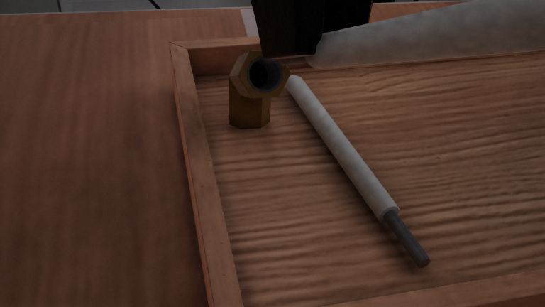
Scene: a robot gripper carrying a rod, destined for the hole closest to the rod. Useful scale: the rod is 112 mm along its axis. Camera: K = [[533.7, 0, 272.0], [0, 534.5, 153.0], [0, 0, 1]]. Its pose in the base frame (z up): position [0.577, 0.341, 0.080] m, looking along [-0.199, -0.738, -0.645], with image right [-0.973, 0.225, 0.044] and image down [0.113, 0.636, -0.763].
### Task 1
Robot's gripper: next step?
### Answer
Tilt the rod's rear end 12° left, pivoting on its leading end. Move the rod 2.5 mm left and 4.5 mm down in the image. Then guide it straight in.

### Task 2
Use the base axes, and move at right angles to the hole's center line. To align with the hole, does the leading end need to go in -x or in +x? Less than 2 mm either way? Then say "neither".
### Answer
+x

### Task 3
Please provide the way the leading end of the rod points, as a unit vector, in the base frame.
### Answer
[0.15, -0.83, -0.53]

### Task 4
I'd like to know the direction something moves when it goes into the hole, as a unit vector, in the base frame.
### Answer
[-0.06, -0.84, -0.54]
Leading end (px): (284, 57)
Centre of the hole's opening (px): (264, 74)
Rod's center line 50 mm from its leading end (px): (381, 42)
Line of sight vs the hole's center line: 8°

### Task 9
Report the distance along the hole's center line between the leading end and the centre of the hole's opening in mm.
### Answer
Unclear from nearly end-on: roughly 16 to 34 mm. A side view would settle it.
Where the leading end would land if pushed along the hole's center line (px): (272, 60)
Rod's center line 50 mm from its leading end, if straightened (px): (329, 45)
